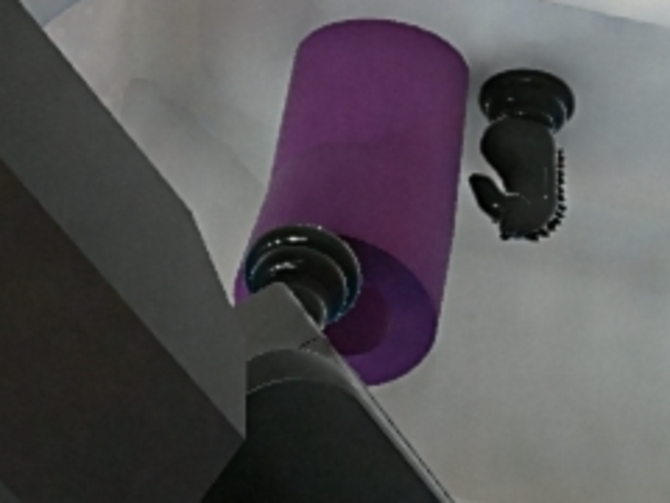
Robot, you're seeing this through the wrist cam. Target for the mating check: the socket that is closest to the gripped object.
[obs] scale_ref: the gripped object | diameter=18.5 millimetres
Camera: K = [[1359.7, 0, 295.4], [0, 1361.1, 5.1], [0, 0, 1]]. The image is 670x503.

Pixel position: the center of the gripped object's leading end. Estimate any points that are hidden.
[303, 268]
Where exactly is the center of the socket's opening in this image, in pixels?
[333, 312]
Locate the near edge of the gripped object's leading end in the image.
[315, 222]
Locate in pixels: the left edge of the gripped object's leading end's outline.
[246, 252]
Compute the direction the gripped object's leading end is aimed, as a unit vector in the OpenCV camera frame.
[0.16, -0.46, 0.87]
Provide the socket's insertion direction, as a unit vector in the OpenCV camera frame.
[0.21, -0.50, 0.84]
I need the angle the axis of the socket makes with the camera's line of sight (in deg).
44
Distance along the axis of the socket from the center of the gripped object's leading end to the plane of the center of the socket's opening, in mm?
5.2 mm
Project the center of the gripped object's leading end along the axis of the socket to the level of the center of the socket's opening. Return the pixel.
[310, 246]
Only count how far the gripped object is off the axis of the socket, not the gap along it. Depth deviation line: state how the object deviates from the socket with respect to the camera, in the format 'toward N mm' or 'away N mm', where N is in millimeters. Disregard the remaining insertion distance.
toward 12.4 mm
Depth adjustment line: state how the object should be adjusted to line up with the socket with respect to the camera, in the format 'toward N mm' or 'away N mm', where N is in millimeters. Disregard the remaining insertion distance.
away 12.4 mm
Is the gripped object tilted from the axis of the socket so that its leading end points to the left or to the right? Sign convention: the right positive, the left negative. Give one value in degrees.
-2
